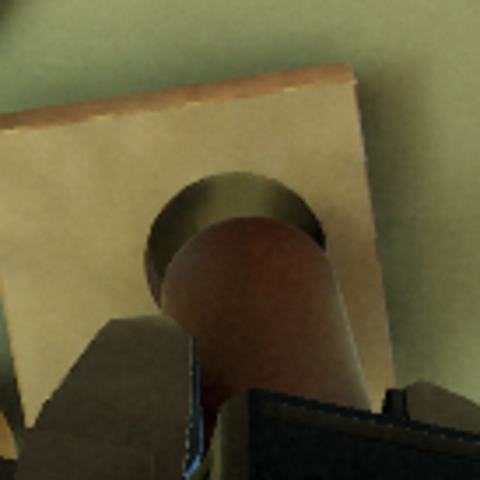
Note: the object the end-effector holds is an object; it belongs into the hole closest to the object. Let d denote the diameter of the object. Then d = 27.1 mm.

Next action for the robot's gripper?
Tilt the object's tail end 2° left and 5° toward the top of the picture, pivoting on its leading end. Move the object 2.1 mm left and 4.4 mm toward the top of the picture. Then push it straight in.

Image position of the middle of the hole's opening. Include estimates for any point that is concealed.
(236, 262)

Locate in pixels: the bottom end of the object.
(250, 299)

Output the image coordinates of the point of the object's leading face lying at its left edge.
(160, 300)

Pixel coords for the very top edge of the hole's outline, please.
(236, 172)

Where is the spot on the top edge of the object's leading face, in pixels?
(250, 214)

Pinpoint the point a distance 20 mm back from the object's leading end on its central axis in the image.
(255, 349)

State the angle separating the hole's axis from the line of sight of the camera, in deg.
14

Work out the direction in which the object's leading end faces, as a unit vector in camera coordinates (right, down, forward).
[-0.02, -0.30, 0.95]

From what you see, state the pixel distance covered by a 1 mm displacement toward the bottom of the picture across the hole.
6.3

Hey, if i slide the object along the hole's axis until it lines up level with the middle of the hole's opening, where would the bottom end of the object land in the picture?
(250, 290)

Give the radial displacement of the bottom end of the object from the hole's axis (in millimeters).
4.9
